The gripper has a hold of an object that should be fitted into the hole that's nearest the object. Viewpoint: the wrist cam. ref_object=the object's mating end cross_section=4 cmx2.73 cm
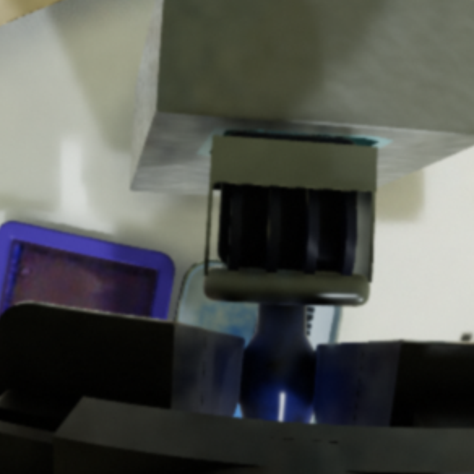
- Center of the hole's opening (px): (291, 147)
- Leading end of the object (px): (290, 136)
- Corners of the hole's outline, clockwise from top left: (228, 128), (383, 139), (341, 163), (207, 155)
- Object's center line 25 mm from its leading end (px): (286, 234)
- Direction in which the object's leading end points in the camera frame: [0.05, -0.98, 0.17]
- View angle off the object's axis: 79.9°
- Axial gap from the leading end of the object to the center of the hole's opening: 2.4 mm
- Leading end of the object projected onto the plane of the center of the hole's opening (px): (290, 127)
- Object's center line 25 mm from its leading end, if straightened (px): (291, 233)

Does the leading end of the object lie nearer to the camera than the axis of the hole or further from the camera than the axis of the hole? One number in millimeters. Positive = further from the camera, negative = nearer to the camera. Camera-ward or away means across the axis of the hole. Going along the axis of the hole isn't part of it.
-21.3

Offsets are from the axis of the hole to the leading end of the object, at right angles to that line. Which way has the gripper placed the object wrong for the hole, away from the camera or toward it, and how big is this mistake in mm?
Toward the camera, 21.3 mm.

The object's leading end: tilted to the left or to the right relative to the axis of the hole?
Right

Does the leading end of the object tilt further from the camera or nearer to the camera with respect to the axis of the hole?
Nearer

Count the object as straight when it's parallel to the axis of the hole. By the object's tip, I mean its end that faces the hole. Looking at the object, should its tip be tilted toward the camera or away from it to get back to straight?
away

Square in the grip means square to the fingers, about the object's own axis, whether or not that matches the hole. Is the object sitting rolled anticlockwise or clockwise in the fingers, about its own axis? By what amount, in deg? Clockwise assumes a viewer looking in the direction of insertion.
6.4° clockwise

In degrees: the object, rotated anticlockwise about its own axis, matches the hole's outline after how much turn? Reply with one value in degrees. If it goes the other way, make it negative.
-9.8

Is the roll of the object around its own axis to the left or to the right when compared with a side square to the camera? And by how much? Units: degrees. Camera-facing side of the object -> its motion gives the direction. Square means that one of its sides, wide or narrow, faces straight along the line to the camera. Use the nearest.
6.9° right
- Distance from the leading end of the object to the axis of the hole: 21.3 mm
